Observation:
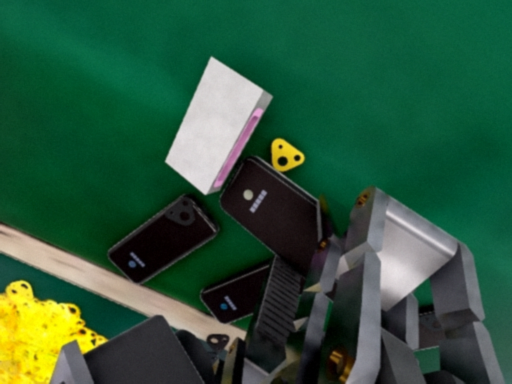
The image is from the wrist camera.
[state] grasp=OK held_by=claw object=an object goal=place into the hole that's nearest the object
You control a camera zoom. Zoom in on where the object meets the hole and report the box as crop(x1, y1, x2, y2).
crop(150, 80, 380, 310)
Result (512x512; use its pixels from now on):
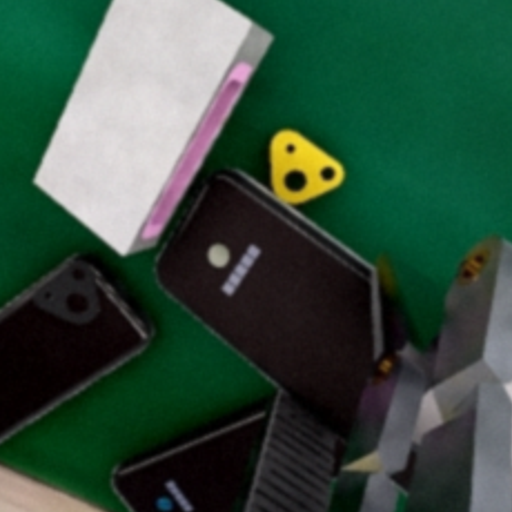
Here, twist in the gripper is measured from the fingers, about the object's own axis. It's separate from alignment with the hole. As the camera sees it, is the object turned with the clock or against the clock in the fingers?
with
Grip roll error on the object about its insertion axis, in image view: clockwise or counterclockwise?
clockwise
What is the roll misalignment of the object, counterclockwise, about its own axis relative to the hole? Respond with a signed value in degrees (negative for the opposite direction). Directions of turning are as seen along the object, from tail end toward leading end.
-3
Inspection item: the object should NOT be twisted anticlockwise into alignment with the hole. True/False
False
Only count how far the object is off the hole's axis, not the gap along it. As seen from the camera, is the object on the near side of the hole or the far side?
far
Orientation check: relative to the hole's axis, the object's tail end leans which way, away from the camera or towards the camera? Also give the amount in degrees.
1° towards
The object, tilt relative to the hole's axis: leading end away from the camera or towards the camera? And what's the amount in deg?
1° away
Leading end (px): (182, 219)
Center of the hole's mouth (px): (193, 157)
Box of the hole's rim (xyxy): [146, 77, 242, 227]
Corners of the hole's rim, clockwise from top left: (229, 77), (242, 82), (163, 223), (146, 227)
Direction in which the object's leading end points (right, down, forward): [-0.77, -0.59, 0.24]
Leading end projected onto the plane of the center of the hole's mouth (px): (180, 217)
